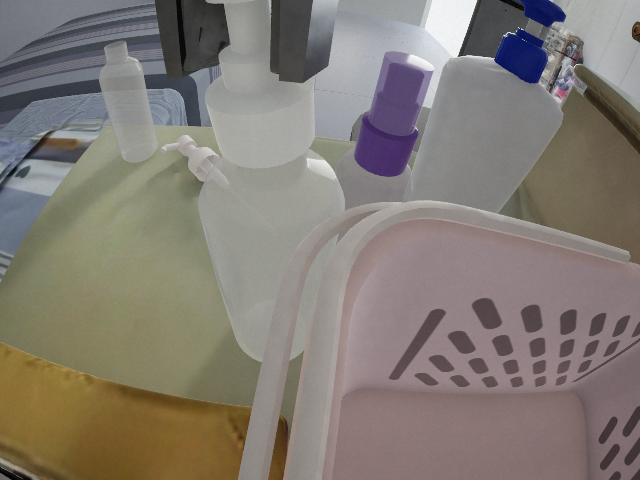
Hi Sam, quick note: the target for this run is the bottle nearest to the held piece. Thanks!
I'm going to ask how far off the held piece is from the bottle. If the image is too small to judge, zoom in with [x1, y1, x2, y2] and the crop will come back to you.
[150, 0, 460, 310]
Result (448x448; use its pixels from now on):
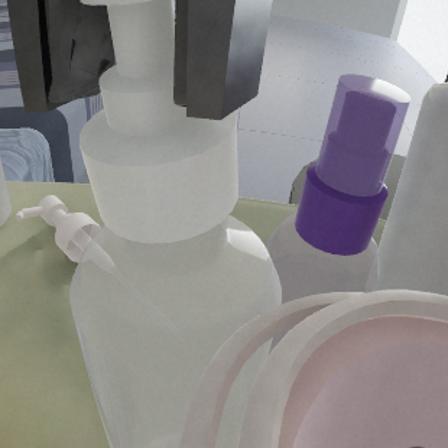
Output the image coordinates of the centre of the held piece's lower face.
[168, 196]
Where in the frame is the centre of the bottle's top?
[176, 236]
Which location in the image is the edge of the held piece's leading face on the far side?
[169, 160]
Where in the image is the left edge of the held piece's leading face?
[99, 204]
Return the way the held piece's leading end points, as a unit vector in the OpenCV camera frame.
[-0.01, 0.56, 0.83]
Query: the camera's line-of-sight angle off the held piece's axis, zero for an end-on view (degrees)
54 degrees
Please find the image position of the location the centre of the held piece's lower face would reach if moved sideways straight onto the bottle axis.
[177, 194]
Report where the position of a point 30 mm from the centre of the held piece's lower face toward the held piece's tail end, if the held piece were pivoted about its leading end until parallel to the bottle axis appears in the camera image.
[174, 31]
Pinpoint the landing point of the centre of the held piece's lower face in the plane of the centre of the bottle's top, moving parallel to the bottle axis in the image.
[167, 238]
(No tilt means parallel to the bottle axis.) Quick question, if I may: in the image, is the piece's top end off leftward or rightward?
It is off 6° leftward.
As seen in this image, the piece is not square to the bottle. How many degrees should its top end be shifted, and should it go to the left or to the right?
6 degrees, to the right
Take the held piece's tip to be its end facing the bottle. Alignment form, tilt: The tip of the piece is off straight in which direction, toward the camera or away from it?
The tip is off straight by 3° away from the camera.
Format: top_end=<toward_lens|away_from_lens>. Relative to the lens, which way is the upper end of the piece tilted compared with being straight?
top_end=toward_lens
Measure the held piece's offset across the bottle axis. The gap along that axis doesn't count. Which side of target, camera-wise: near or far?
Near.
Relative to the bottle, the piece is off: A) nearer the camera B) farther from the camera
A
